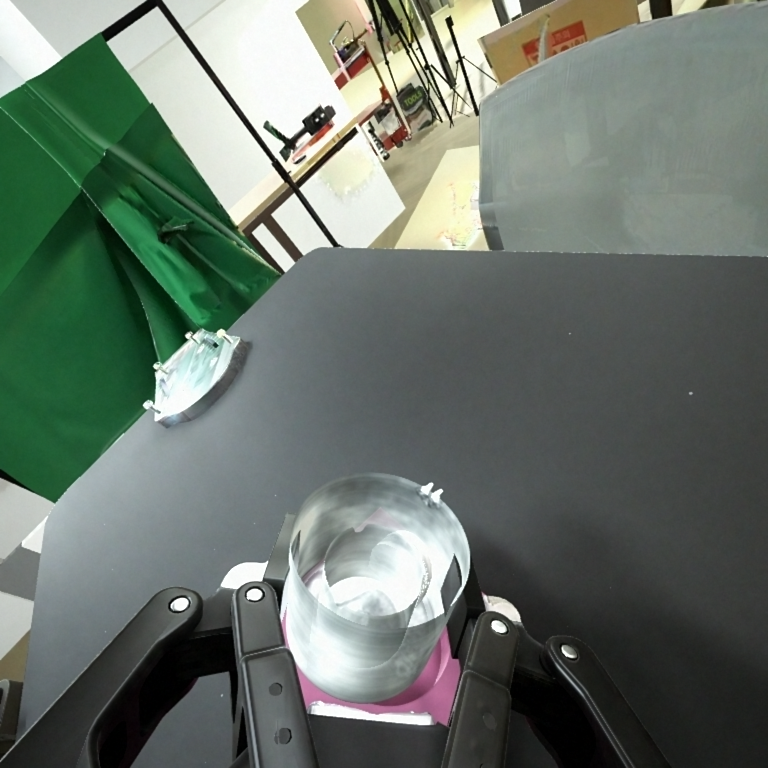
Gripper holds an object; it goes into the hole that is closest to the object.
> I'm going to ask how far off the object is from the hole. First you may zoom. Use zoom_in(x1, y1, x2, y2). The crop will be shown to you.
zoom_in(230, 458, 540, 768)
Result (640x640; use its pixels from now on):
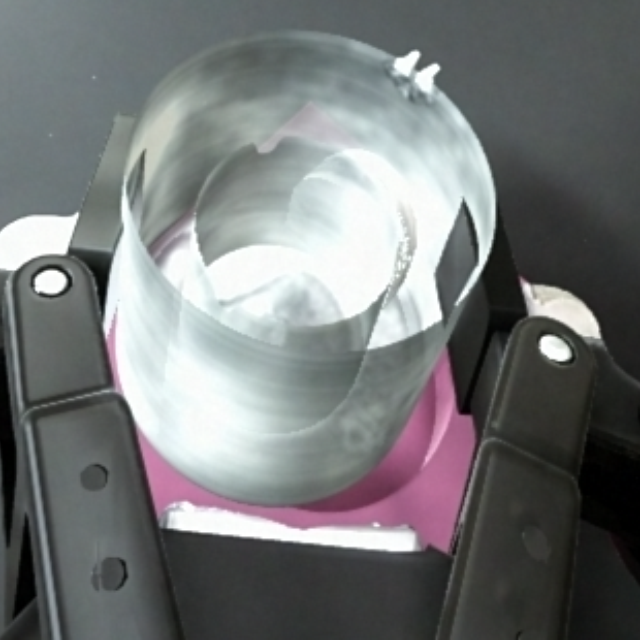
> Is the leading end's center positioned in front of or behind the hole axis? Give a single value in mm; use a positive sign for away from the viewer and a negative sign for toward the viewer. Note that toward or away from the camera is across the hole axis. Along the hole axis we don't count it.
-10.9
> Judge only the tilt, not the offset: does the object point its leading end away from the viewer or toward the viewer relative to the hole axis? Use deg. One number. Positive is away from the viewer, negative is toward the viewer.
-7
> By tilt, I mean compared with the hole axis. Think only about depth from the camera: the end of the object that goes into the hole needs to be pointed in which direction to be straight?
Away from the camera
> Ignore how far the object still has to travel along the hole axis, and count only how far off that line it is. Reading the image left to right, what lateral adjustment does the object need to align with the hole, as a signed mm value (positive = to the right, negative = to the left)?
+10.4 mm
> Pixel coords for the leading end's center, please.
(271, 331)
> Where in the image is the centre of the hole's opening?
(322, 343)
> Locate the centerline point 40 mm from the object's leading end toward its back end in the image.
(304, 199)
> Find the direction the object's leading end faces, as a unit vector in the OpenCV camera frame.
[-0.16, 0.84, 0.52]
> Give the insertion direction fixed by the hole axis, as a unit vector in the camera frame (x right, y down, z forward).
[-0.14, 0.77, 0.62]
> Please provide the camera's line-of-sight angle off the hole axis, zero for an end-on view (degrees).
22°
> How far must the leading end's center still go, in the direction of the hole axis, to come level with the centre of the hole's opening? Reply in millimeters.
23.5 mm
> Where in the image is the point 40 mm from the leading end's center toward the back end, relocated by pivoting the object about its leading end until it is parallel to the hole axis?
(298, 227)
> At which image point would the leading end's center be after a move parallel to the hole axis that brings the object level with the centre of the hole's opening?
(259, 378)
